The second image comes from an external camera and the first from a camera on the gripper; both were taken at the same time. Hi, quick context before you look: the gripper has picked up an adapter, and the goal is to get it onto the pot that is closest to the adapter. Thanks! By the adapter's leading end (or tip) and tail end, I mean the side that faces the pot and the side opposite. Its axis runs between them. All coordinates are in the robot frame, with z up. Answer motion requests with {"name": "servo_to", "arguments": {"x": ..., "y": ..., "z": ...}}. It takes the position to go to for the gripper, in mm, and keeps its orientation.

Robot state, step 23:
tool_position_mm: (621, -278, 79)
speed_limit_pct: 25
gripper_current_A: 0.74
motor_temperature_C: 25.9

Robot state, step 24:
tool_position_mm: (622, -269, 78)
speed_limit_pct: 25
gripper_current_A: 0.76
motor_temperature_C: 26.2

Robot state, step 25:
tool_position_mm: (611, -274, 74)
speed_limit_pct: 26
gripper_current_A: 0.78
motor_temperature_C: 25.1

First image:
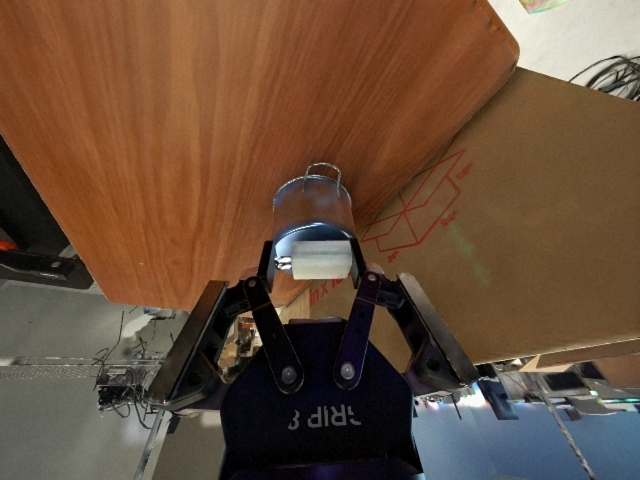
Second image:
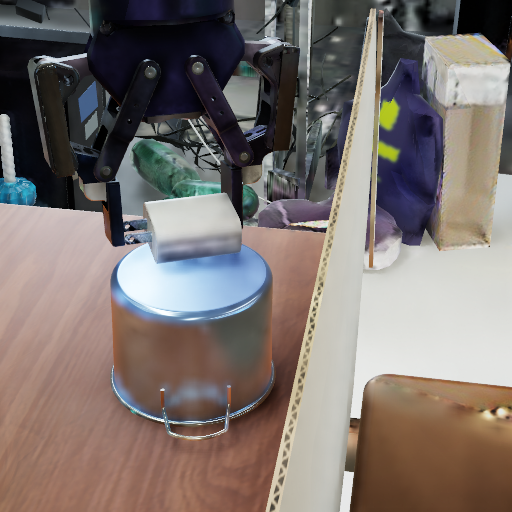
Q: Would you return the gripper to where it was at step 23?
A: {"name": "servo_to", "arguments": {"x": 621, "y": -278, "z": 79}}
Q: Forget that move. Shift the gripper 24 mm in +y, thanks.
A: {"name": "servo_to", "arguments": {"x": 611, "y": -250, "z": 74}}
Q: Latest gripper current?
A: 0.78 A
